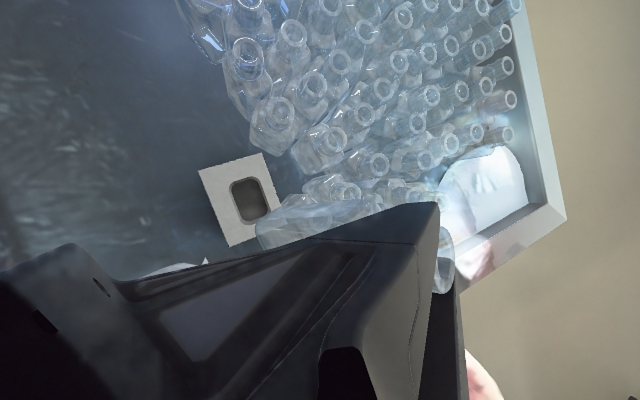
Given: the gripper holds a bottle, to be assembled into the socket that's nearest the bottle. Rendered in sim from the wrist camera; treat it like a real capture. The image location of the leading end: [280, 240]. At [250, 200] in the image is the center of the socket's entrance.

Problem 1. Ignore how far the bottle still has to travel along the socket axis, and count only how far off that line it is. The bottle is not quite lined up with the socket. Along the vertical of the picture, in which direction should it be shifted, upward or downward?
Upward
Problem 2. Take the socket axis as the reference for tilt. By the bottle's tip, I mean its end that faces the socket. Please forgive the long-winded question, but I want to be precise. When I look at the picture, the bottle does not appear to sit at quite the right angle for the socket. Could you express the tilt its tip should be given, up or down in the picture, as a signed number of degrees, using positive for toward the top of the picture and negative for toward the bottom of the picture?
+5°
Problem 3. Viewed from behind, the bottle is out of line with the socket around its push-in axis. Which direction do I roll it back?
Clockwise
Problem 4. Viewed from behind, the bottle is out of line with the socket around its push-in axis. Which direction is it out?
Counterclockwise
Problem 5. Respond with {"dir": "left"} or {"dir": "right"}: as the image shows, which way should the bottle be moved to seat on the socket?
{"dir": "left"}
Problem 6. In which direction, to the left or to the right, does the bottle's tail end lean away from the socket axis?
Right
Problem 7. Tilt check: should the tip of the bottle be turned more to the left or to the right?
right
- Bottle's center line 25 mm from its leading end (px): [310, 244]
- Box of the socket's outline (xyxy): [228, 176, 270, 225]
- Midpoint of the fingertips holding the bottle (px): [425, 232]
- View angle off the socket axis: 1 deg
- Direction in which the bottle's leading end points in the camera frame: [-0.68, 0.07, 0.73]
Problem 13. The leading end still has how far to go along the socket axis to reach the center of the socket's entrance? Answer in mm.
Can't tell exactly from nearly end-on: roughly 48 to 67 mm. A look from the side would settle it.
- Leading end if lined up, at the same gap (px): [251, 203]
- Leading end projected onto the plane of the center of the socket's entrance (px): [269, 226]
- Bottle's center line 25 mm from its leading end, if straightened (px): [288, 252]
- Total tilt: 25 deg
